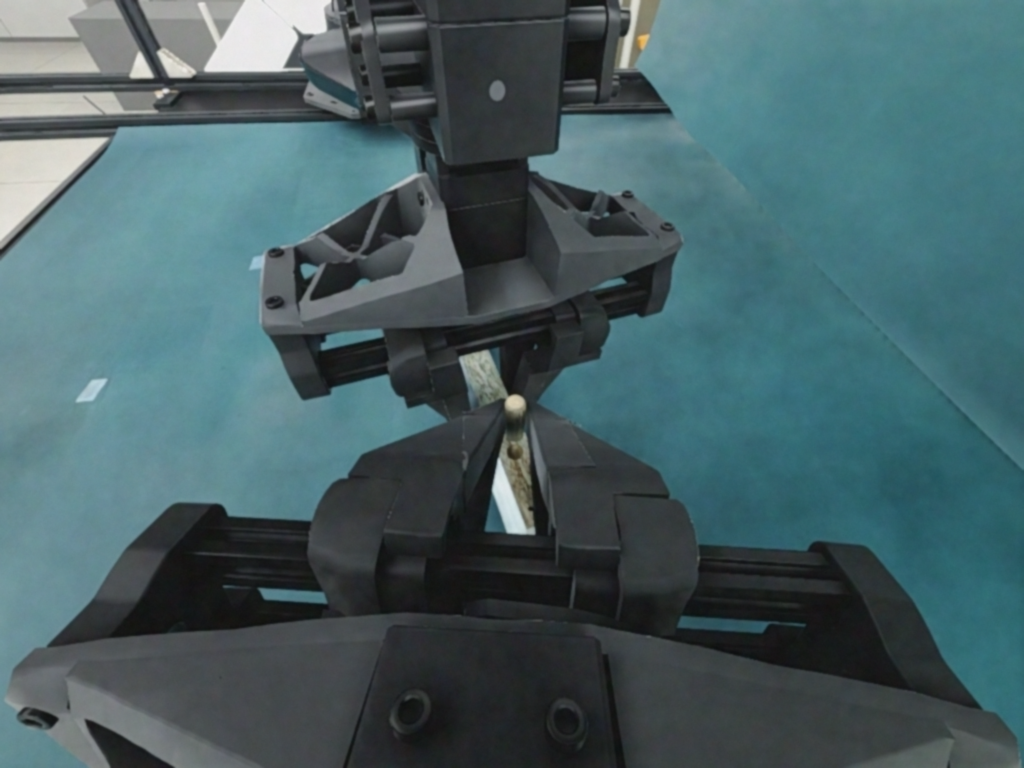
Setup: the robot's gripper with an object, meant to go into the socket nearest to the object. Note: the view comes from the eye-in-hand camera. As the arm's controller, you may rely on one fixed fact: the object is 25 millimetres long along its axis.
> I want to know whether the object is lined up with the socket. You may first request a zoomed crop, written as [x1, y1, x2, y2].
[460, 380, 580, 500]
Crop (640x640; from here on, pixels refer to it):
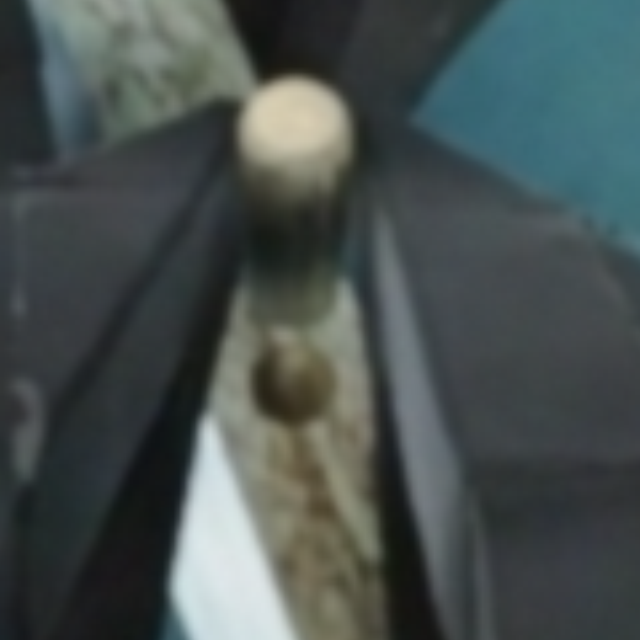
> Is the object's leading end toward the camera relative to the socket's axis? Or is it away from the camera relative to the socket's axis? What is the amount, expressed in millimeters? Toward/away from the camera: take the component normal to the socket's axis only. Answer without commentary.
2.3 mm toward
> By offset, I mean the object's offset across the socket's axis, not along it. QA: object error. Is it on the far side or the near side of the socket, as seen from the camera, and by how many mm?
Near side, 2.3 mm
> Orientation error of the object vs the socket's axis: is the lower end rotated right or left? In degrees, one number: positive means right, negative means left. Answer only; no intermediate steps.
1
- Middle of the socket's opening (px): (293, 382)
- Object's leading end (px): (291, 300)
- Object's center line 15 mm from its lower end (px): (294, 191)
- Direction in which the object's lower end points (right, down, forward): [-0.01, 0.63, 0.78]
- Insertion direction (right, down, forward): [-0.03, 0.63, 0.78]
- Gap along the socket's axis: 16.9 mm
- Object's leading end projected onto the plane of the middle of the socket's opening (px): (284, 406)
